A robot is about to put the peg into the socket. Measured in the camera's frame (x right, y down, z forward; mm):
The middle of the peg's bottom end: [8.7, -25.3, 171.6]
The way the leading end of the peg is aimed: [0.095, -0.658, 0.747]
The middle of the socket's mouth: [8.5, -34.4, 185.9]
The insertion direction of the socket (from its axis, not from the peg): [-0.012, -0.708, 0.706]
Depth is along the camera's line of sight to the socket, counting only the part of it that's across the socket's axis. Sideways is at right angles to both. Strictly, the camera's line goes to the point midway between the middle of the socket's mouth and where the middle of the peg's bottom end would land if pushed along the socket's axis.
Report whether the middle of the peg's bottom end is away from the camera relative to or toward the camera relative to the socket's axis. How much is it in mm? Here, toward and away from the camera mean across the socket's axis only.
Toward, 3.6 mm

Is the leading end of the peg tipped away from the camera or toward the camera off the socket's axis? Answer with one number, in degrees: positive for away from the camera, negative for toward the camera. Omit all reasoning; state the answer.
+4

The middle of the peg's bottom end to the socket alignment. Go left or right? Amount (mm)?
Left, 0.3 mm

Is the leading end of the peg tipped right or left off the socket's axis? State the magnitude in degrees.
Right, 6 degrees
